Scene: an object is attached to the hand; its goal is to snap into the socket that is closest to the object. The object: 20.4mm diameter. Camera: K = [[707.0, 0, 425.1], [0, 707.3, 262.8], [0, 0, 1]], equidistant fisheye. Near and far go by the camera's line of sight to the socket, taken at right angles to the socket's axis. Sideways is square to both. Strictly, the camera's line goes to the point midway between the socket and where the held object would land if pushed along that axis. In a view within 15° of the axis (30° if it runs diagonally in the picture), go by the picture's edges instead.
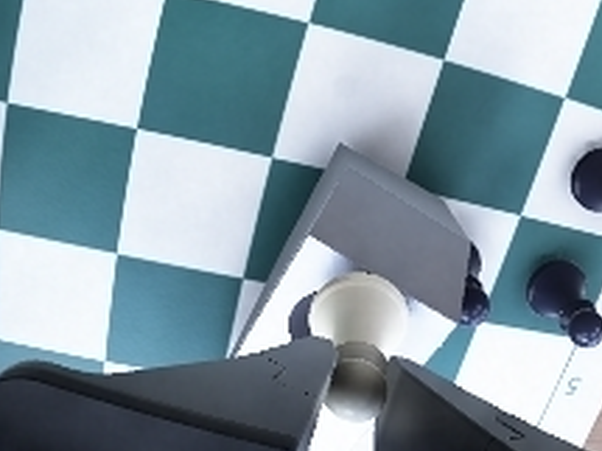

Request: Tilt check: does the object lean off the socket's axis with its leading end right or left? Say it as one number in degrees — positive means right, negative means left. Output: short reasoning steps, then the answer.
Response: Leading end at x=359, y=313
30 mm back along its center line: x=354, y=402
If it were straight, that would be at x=324, y=408
The difference has a component of 25.7 px right
At about 5.72 px/mm, that's 25.7 / 5.72 = 4.5 mm
Its rear end leans asin(4.5 / 30) = 9° that way, so its leading end points left
Answer: -9
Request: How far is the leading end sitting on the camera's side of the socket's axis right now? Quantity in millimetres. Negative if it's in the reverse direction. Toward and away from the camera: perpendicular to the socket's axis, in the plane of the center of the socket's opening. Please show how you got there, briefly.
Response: Leading end at x=359, y=313, socket at x=337, y=333
Gap along the axis ≈ 3.2 mm
Pushed straight in, it lands at x=362, y=305
Its miss has a component of 35.3 px towards the camera
Scale that way ≈ 3.67 px/mm
Offset = 35.3 / 3.67 = 9.6 mm
Answer: 9.6
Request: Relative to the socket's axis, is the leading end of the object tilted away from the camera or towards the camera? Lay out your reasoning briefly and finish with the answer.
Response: Leading end at x=359, y=313
30 mm back along its center line: x=354, y=402
If it were straight, that would be at x=324, y=408
The difference has a component of 13.2 px towards the camera
At about 4.09 px/mm, that's 13.2 / 4.09 = 3.2 mm
Its rear end leans asin(3.2 / 30) = 6° that way, so its leading end points away from the camera
Answer: Away
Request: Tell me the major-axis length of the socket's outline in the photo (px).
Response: 102
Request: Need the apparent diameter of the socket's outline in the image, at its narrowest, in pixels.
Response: 80
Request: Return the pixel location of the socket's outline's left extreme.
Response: x=289, y=314
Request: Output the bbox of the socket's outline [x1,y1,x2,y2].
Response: [288, 289, 387, 373]
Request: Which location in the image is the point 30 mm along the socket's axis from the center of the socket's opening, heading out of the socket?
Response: x=301, y=425
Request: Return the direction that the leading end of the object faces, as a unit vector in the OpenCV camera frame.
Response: [-0.05, -0.46, 0.89]
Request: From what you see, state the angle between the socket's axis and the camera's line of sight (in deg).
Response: 39
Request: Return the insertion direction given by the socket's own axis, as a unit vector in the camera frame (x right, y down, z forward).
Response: [0.13, -0.50, 0.86]
